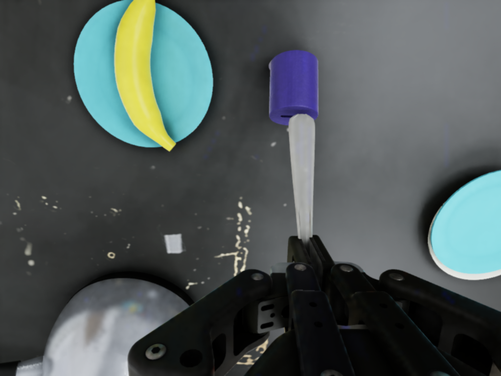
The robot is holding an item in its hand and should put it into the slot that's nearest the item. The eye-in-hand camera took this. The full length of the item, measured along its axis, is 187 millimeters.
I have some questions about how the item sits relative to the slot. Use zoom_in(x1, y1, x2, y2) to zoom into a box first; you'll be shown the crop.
zoom_in(240, 80, 370, 210)
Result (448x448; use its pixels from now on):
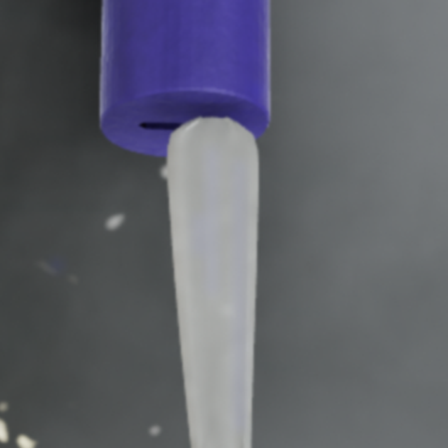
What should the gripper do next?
Move the item 5.0 mm to the left and 10.0 mm away from the viewer. Then slide it straight in.
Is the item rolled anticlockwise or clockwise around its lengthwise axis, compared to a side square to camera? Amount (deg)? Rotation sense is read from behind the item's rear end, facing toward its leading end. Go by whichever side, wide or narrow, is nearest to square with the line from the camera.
clockwise, 11 degrees
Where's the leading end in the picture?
(211, 118)
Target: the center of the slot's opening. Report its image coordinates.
(183, 126)
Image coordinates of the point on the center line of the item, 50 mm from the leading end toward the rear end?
(218, 399)
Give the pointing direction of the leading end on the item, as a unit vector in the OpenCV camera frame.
[0.01, -0.98, 0.19]
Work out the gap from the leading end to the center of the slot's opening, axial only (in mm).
2.9 mm
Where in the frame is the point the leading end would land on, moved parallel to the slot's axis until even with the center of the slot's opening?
(211, 103)
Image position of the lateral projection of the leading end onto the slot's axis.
(183, 141)
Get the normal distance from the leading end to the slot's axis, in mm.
11.2 mm
